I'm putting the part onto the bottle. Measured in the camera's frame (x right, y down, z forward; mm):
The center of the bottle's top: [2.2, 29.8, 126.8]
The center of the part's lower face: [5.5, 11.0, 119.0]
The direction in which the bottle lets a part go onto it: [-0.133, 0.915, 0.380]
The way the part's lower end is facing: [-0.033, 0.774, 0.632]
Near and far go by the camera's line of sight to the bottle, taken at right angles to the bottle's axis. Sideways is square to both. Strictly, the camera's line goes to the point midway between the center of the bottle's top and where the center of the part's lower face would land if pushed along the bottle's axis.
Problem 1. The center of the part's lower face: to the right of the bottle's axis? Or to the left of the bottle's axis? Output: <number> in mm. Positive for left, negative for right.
-0.5
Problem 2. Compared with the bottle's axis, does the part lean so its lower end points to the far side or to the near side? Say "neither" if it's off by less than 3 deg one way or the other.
Far side
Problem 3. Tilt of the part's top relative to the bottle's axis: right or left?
Left
